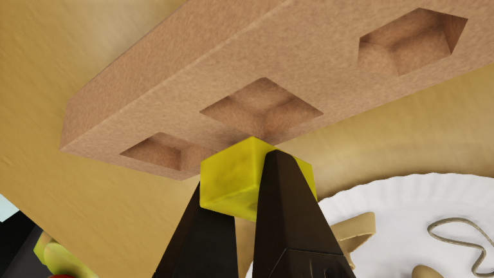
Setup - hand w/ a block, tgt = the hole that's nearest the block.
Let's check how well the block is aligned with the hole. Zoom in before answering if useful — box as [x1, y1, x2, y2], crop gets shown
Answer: [140, 38, 380, 278]
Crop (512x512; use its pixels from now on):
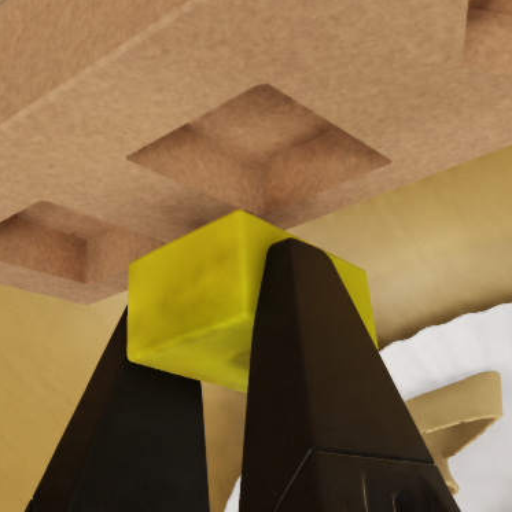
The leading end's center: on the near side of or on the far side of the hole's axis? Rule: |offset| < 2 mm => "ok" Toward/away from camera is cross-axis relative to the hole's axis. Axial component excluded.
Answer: Far side
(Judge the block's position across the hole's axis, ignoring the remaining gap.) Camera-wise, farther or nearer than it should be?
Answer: Farther
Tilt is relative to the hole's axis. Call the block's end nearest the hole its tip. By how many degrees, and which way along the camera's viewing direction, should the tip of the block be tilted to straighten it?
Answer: 4.4° toward the camera
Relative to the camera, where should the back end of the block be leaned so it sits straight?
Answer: Away from the camera
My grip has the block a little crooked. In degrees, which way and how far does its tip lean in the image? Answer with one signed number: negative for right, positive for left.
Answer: -3.0°
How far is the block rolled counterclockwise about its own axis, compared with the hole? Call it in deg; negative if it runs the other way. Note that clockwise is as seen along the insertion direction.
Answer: +3.2
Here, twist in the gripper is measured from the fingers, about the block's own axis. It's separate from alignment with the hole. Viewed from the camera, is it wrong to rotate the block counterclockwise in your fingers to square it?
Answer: Yes
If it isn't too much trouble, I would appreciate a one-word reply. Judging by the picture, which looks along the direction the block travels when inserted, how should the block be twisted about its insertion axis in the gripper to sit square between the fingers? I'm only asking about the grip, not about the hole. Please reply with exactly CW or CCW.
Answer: CW
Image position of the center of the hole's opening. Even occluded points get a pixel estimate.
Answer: (261, 159)
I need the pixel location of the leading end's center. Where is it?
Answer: (248, 264)
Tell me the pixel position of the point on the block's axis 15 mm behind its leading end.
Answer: (249, 348)
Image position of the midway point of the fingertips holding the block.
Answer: (228, 268)
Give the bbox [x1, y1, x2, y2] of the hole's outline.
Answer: [120, 81, 396, 216]
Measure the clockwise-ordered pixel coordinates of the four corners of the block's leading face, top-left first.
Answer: (124, 259), (239, 204), (370, 268), (255, 310)
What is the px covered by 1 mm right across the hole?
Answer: 6.3
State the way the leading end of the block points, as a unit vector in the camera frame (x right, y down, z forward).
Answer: [0.01, -0.88, 0.48]
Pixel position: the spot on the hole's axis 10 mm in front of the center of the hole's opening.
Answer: (265, 217)
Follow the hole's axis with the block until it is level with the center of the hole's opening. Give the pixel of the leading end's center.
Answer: (244, 201)
